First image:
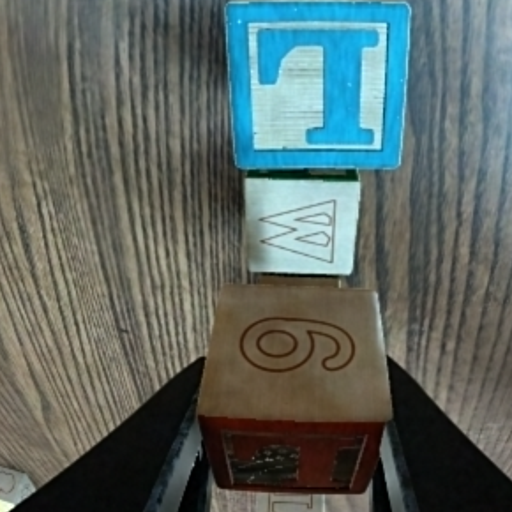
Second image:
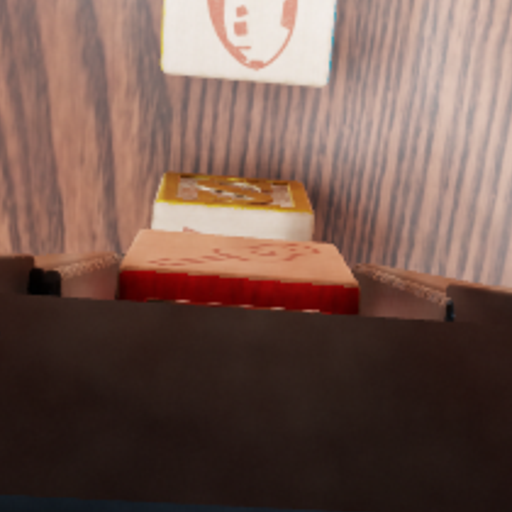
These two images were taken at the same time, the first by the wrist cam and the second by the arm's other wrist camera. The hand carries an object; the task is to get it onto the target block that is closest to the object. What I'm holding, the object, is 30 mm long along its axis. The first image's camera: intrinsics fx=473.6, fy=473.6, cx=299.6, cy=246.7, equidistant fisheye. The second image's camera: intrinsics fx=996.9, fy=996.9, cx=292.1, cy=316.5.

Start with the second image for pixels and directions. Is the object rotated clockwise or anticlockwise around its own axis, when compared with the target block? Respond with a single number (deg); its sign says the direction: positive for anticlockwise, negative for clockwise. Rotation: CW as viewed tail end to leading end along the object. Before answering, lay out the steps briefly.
Across its leading end, its midline runs from (132, 324) to (328, 338)
Matched to the target block, that would run from (132, 325) to (328, 337)
So it's rolled about 1° clockwise
Answer: -1

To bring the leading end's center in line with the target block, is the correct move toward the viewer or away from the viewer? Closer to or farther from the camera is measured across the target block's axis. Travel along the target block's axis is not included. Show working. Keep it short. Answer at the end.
The second image: leading end at (230, 331), target block at (229, 284)
The first image: leading end at (296, 335), target block at (300, 230)
Let g be the gap along the axis, d the offset away from the second image's camera, and s the offset to the right in the second image
s ≈ 0.2 mm
In the second image it looks 7.1 mm out along the axis: 0.3 g + 0.96 d = 7.1
In the first image it looks 21.9 mm out along the axis: 0.52 g - 0.85 d + 0.07 s = 21.9
Solving: g = 35.9 mm, d = -3.8 mm
Answer: Away

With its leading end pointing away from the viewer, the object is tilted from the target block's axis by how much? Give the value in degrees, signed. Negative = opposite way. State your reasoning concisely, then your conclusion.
If it were straight, the object would be seen about 20° from end-on
It's seen about 15° from end-on
Its tail end leans 20 - 15 = 5° toward the viewer, so its leading end points away from the viewer
Answer: 5
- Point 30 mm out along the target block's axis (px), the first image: (297, 303)
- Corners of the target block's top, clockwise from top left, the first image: (242, 177), (361, 181), (352, 276), (247, 273)
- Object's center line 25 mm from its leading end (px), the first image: (293, 440)
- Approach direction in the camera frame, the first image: [0.02, -0.55, 0.83]
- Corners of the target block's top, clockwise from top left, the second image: (152, 200), (316, 212), (301, 363), (145, 354)
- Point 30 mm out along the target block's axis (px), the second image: (229, 340)
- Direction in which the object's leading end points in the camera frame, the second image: [-0.06, -0.24, 0.97]
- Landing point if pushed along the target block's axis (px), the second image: (230, 265)
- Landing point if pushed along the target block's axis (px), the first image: (300, 241)
